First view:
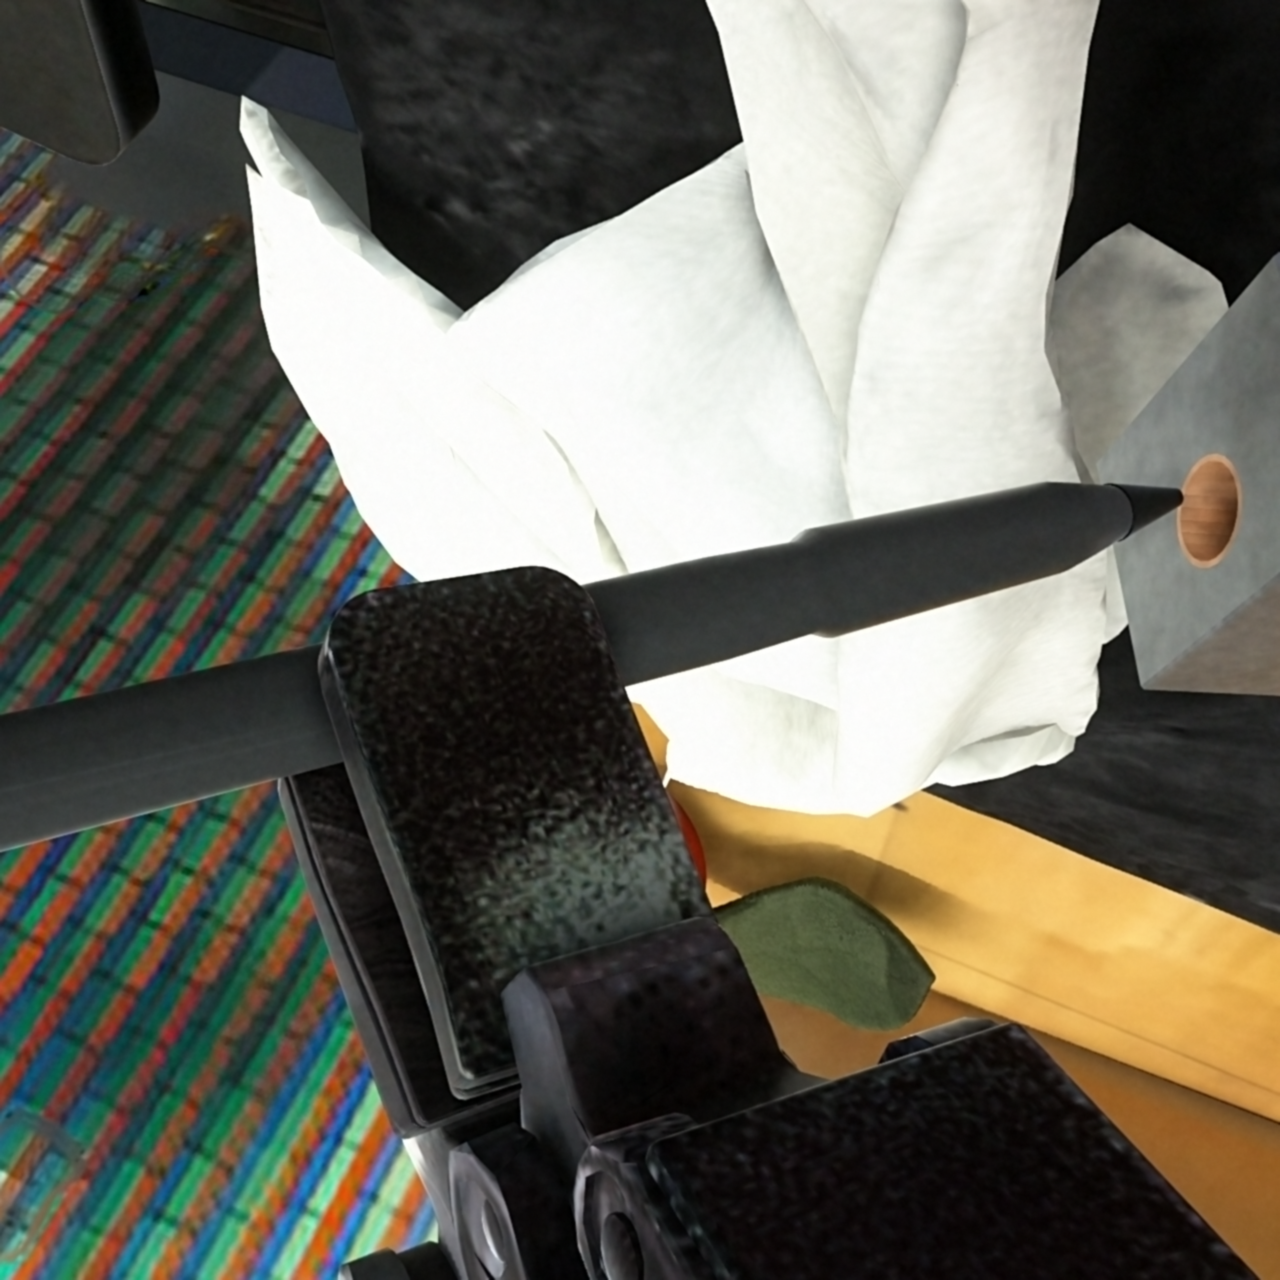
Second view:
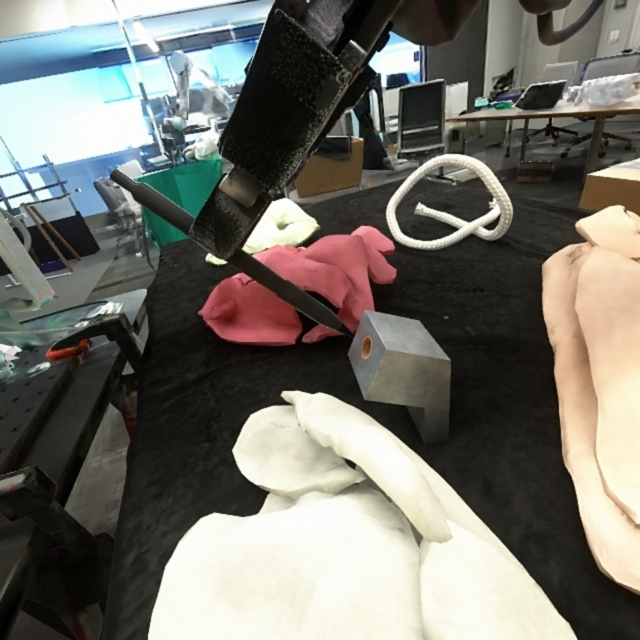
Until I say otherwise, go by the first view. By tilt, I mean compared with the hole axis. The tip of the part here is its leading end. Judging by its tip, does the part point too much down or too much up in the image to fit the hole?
up

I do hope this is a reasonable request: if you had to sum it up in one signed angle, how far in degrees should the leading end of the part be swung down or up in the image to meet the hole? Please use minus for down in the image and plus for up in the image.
-13°

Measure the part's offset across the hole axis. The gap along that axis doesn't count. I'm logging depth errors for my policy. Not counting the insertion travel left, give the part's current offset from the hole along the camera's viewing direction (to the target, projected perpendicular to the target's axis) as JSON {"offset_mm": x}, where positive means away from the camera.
{"offset_mm": -7}

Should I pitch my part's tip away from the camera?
No.

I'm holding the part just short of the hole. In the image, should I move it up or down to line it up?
down

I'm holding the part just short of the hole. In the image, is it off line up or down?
up
